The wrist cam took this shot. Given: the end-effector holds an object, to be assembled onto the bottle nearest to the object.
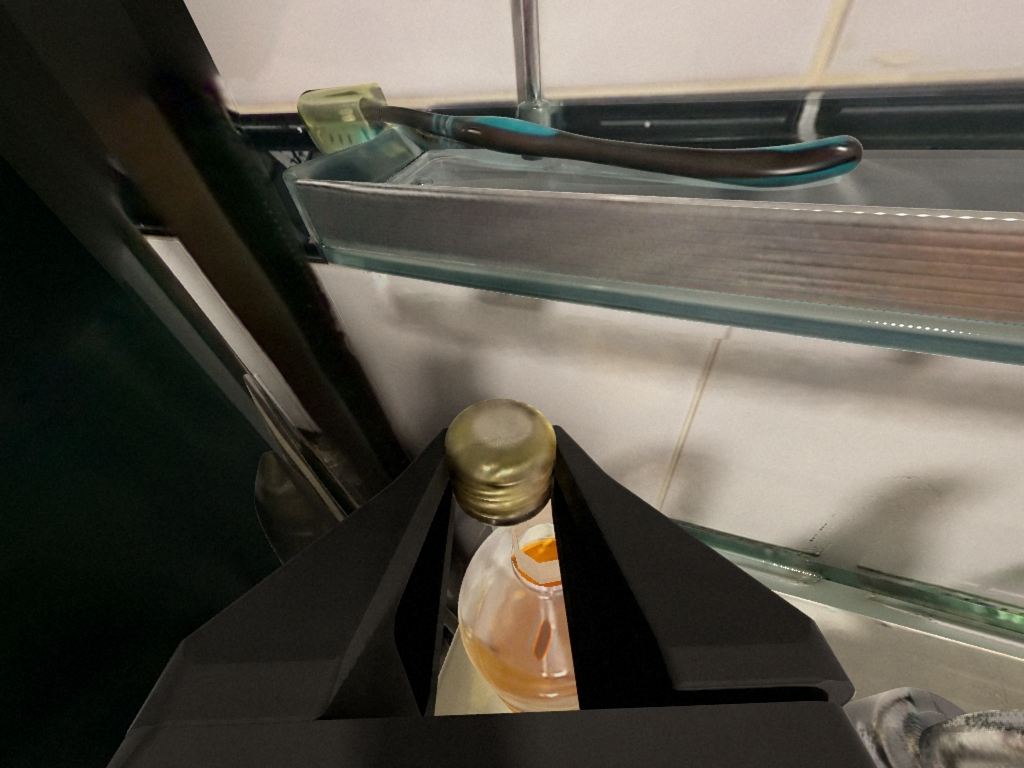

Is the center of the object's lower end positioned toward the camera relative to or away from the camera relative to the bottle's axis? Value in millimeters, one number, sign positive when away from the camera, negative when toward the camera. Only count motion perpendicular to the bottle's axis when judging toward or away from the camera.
3.6
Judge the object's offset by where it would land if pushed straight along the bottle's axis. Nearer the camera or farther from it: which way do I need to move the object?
Nearer the camera.
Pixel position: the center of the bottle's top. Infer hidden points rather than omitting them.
[545, 530]
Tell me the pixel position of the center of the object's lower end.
[502, 477]
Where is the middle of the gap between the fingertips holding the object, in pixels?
[502, 442]
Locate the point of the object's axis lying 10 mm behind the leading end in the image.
[502, 457]
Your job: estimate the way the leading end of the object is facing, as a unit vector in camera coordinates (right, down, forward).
[-0.01, 0.69, 0.72]
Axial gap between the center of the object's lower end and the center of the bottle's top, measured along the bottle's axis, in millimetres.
29.9 mm
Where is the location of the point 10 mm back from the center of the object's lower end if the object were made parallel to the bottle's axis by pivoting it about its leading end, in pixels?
[498, 457]
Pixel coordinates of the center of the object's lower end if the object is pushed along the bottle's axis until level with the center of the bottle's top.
[513, 525]
